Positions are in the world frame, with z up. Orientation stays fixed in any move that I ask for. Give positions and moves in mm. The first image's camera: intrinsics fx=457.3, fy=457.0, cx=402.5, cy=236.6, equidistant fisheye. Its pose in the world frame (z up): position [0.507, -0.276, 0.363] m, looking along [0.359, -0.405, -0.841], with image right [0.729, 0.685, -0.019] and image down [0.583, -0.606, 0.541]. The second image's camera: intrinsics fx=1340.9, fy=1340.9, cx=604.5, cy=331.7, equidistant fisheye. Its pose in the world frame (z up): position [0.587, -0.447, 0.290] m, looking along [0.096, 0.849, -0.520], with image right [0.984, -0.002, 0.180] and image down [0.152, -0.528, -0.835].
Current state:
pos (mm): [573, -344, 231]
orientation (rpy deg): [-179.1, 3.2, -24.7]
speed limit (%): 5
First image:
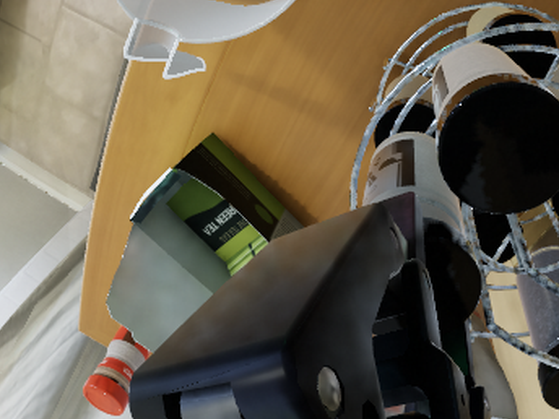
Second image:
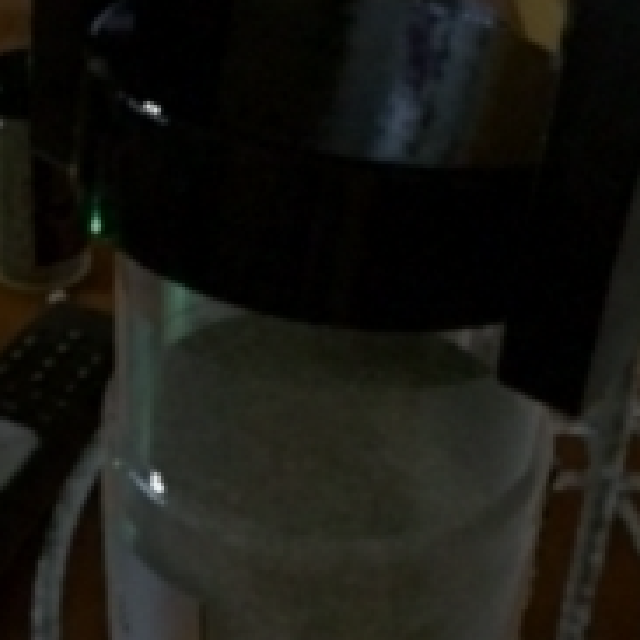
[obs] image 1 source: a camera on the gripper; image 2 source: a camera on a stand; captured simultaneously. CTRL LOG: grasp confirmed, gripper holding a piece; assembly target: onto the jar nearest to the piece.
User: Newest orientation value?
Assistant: [-179.1, 3.2, -24.7]
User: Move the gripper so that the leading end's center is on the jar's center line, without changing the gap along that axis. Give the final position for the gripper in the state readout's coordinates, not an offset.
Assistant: [574, -346, 231]
